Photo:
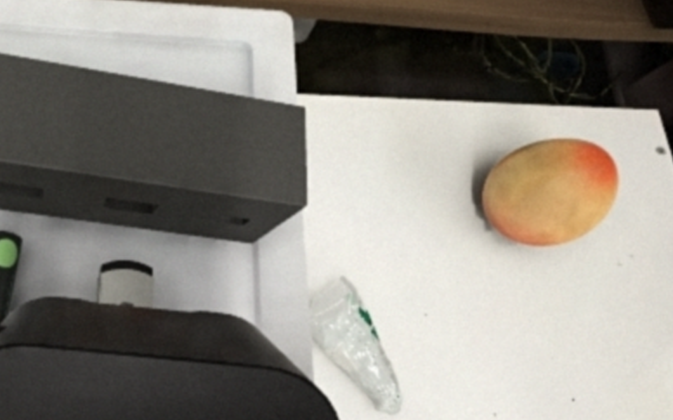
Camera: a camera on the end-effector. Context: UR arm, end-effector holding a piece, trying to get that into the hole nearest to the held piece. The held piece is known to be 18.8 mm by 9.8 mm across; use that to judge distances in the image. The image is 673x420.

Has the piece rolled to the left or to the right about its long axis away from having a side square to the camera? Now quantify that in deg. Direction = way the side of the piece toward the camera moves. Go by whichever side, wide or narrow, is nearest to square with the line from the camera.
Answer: 9° right
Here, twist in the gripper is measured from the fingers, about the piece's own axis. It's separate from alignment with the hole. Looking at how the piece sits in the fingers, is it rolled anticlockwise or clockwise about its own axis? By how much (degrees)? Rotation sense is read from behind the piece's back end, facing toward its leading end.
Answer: 6° clockwise
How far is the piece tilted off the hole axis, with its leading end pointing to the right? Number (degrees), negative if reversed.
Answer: -1
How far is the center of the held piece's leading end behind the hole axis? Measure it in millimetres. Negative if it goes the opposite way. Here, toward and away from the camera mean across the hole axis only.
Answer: -1.6
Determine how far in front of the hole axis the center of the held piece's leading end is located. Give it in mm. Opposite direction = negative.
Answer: 1.6
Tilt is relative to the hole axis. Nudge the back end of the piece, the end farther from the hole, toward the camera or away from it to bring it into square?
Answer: Toward the camera
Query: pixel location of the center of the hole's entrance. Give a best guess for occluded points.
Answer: (130, 206)
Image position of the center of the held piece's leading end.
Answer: (126, 262)
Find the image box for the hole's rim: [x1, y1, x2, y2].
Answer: [102, 197, 159, 214]
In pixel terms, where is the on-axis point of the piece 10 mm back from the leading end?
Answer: (125, 290)
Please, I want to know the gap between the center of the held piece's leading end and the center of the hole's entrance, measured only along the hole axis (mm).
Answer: 22.0
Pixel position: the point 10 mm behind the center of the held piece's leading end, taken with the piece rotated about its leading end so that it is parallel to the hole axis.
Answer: (124, 289)
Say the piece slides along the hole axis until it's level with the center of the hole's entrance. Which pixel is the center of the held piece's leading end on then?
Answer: (130, 204)
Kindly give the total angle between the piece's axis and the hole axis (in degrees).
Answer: 4
